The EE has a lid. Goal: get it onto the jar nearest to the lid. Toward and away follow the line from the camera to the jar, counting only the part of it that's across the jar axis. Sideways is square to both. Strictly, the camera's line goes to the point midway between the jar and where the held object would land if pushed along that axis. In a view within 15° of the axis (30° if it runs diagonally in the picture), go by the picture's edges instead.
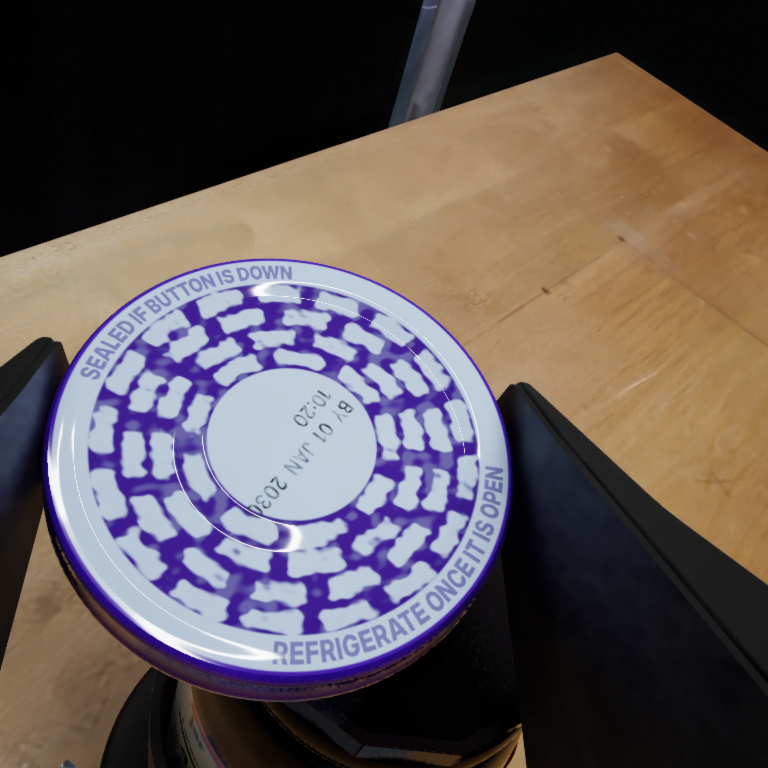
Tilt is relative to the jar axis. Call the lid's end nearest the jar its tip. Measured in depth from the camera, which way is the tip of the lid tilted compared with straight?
Away from the camera
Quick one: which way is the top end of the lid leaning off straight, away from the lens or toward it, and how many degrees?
Toward the lens, 9°
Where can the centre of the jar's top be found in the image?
[413, 572]
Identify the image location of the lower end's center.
[287, 462]
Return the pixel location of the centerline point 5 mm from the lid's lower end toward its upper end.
[291, 447]
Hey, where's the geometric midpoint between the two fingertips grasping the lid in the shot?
[287, 374]
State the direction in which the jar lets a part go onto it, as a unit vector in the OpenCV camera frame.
[-0.27, 0.63, 0.73]
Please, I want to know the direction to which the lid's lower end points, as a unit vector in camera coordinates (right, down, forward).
[-0.22, 0.52, 0.83]
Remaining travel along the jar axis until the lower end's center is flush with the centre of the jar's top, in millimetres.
24.3 mm
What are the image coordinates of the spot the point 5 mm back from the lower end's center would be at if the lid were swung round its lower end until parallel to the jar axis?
[293, 442]
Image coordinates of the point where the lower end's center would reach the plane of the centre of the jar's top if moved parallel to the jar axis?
[262, 541]
